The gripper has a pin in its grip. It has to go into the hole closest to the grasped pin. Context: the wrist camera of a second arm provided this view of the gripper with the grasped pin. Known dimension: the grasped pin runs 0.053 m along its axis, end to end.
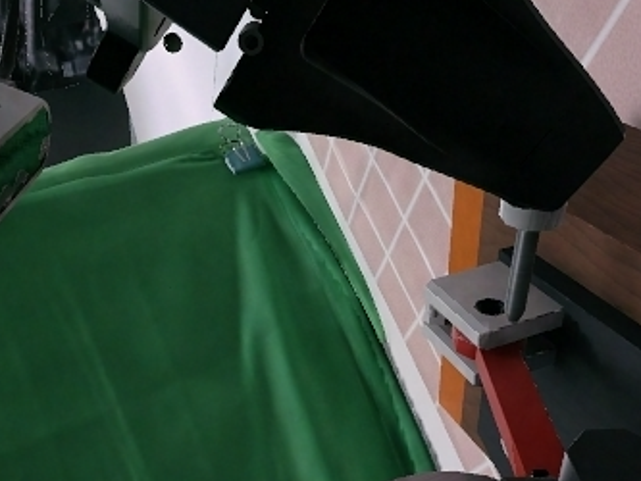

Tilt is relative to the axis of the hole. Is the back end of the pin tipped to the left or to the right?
right

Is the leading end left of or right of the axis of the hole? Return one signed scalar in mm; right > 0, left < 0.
6

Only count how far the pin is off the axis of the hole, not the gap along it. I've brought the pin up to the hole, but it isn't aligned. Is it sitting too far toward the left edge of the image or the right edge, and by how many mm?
The right edge, 6 mm

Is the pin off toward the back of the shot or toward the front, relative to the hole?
Toward the front

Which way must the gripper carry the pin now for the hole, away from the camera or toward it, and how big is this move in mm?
Away from the camera, 7 mm.

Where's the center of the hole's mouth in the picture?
[491, 307]

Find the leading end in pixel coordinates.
[512, 320]

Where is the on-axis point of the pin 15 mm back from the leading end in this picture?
[522, 265]

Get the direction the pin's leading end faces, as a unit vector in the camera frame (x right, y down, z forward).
[-0.02, 0.86, 0.51]

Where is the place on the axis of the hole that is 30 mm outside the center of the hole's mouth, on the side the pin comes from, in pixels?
[504, 198]

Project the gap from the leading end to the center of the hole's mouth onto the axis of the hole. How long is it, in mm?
1 mm

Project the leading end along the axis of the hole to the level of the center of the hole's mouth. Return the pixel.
[511, 325]
